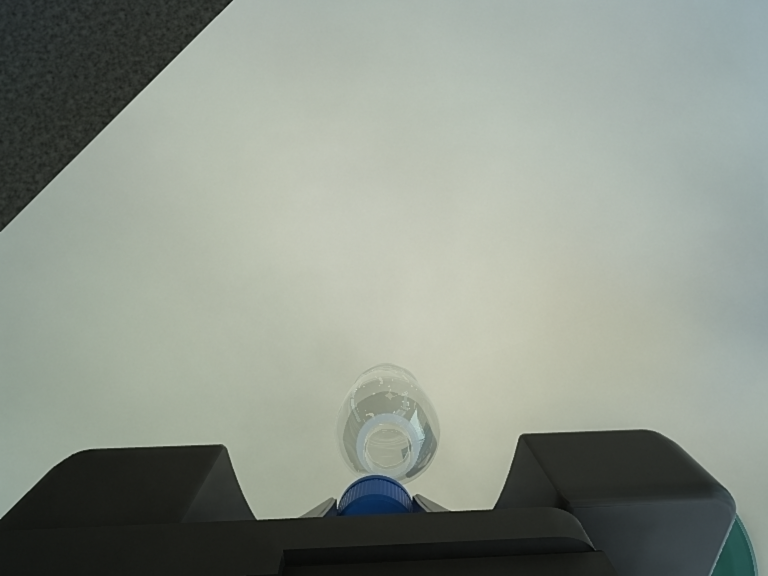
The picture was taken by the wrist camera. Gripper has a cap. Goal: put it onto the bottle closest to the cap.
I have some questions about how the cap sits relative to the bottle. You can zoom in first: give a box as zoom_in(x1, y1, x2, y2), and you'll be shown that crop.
zoom_in(250, 346, 480, 576)
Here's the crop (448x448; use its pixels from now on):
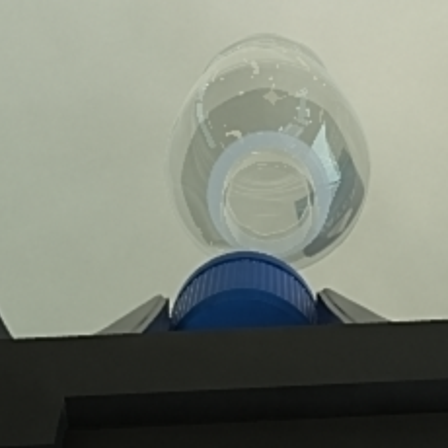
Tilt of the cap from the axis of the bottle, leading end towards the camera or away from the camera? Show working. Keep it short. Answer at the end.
Leading end at (245, 326)
10 mm back along its center line: (244, 357)
If it were straight, that would be at (244, 353)
The difference has a component of 3.9 px away from the camera
At about 5.67 px/mm, that's 3.9 / 5.67 = 0.7 mm
Its back end leans asin(0.7 / 10) = 4° that way, so its leading end points towards the camera
=> Towards
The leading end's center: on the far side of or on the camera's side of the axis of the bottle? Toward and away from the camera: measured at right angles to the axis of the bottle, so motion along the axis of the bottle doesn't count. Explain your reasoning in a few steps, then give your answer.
Leading end at (245, 326), bottle at (269, 211)
Gap along the axis ≈ 28.0 mm
Pushed straight on, it lands at (247, 266)
Its miss has a component of 55.0 px away from the camera
Scale that way ≈ 4.34 px/mm
Offset = 55.0 / 4.34 = 12.7 mm
=> Far side
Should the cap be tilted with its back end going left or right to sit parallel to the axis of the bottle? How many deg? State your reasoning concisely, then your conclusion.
Leading end at (245, 326)
10 mm back along its center line: (244, 357)
If it were straight, that would be at (244, 353)
The difference has a component of 0.1 px right
At about 5.35 px/mm, that's 0.1 / 5.35 = 0.0 mm
Its back end leans asin(0.0 / 10) = 0° that way
=> 0°
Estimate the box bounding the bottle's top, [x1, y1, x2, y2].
[220, 160, 318, 263]
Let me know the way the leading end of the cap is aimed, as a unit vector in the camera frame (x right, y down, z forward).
[-0.01, 0.03, 1.00]
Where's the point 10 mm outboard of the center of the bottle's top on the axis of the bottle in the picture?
(270, 227)
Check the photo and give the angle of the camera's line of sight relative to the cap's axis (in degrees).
30
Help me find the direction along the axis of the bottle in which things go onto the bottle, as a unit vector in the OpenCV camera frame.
[0.00, 0.10, 0.99]
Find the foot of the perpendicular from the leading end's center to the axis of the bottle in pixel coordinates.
(271, 260)
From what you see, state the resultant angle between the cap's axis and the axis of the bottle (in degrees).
4
